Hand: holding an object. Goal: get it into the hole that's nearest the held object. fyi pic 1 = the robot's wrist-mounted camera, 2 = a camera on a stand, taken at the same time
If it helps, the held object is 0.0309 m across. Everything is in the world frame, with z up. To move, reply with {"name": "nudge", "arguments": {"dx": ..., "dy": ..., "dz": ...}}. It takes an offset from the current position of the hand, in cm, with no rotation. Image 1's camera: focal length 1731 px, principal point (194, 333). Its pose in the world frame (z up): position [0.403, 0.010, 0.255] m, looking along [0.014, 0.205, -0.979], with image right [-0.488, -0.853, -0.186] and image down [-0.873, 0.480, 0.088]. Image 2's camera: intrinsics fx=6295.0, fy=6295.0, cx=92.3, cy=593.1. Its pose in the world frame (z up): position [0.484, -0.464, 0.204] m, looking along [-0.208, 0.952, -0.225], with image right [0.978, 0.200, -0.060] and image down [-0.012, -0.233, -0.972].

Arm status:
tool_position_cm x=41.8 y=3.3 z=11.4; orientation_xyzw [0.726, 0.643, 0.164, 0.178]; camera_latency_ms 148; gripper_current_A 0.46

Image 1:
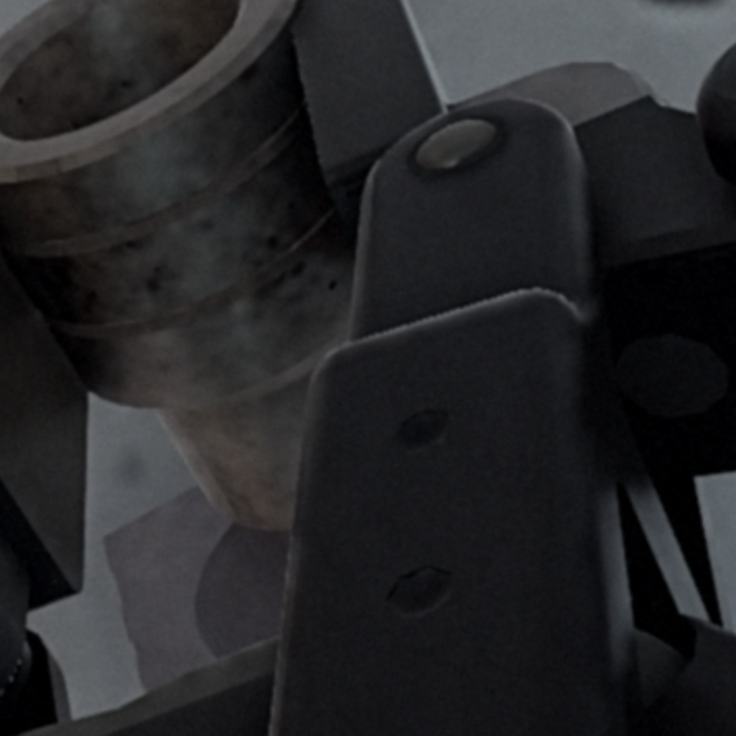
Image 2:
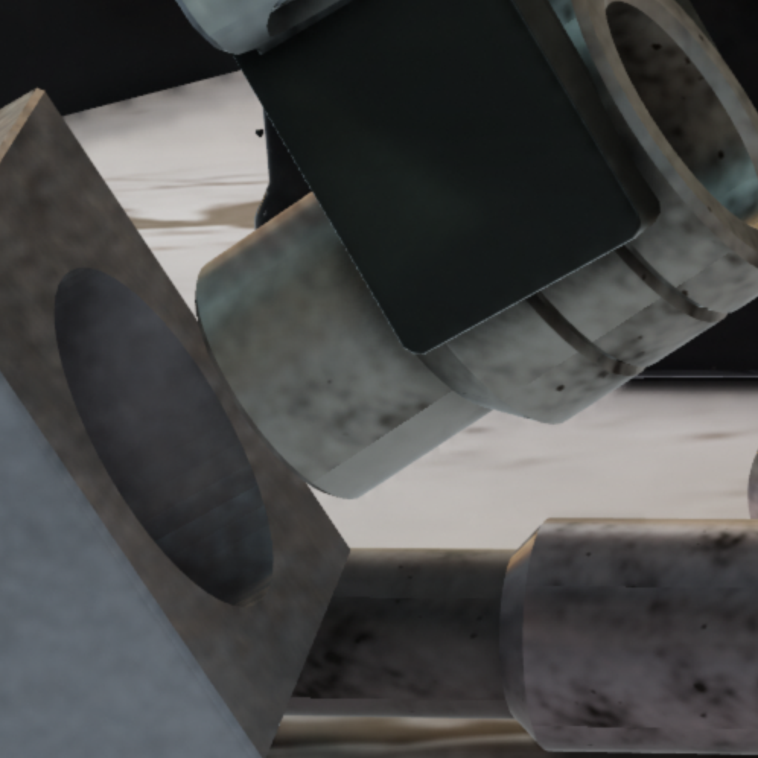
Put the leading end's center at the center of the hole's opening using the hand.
{"name": "nudge", "arguments": {"dx": -1.0, "dy": 0.4, "dz": -0.5}}
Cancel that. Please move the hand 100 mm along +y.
{"name": "nudge", "arguments": {"dx": 0.0, "dy": 10.0, "dz": 0.0}}
